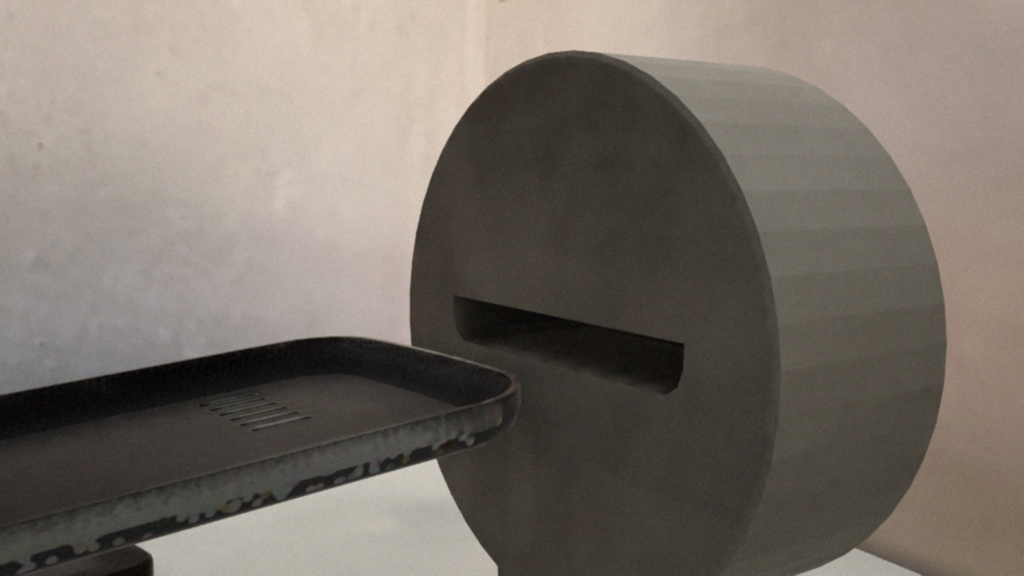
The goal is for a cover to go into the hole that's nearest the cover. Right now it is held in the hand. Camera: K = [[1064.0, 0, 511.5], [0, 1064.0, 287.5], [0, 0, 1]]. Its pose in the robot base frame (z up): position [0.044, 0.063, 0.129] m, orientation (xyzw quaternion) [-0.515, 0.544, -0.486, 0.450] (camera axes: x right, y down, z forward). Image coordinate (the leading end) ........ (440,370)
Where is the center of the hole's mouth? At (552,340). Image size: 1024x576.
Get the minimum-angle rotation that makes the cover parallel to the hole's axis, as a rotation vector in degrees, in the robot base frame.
[4, 3, -1]
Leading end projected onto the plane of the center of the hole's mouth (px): (553,355)
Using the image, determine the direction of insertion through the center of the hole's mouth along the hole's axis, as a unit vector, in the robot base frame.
[0.54, -0.84, 0.00]
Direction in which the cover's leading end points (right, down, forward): [0.79, -0.15, 0.59]
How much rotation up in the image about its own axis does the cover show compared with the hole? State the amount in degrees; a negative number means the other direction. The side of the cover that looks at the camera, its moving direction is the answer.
1
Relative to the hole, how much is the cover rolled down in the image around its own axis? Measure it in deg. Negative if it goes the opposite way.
-1
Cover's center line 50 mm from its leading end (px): (63,457)
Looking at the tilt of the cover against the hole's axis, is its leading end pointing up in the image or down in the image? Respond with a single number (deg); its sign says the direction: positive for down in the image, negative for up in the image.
-5
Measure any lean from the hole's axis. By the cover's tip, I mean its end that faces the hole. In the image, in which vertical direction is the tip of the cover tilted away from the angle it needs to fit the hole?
Up
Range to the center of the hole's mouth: 15.9 cm
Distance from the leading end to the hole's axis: 2 mm
